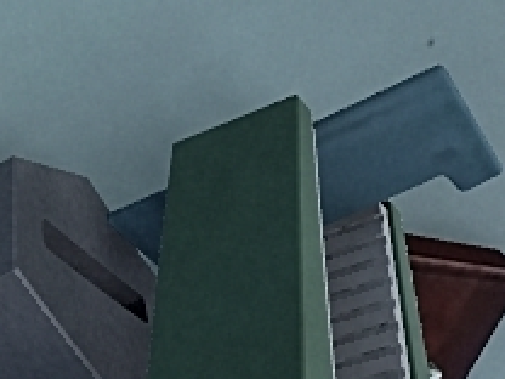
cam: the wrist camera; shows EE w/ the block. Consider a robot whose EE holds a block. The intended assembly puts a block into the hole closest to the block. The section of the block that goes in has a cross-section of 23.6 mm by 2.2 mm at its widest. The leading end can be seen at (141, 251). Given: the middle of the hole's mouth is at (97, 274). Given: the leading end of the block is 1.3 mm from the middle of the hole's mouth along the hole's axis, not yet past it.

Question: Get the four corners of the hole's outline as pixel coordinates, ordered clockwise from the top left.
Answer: (41, 215), (144, 297), (149, 325), (43, 245)
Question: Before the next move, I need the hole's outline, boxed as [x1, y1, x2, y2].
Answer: [41, 215, 149, 325]
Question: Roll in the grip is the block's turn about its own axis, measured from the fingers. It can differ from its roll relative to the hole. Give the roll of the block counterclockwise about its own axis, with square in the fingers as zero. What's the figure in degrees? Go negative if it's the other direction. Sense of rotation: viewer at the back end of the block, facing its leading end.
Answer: -4
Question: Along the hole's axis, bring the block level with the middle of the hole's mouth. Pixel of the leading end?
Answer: (136, 254)
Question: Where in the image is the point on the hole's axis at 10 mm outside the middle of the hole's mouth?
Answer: (146, 247)
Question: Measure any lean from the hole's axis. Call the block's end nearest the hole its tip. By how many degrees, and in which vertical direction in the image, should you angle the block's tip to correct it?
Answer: 8° down
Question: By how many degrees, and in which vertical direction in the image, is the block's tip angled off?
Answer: 8° up
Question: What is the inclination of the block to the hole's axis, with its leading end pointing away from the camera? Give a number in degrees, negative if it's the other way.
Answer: 7
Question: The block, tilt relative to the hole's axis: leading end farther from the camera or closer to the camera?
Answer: Farther
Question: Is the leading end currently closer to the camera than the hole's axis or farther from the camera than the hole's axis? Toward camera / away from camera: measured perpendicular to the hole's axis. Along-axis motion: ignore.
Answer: Farther
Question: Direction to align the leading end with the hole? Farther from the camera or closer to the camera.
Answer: Closer
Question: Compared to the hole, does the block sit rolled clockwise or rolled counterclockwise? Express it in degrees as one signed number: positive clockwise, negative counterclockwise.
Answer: 2
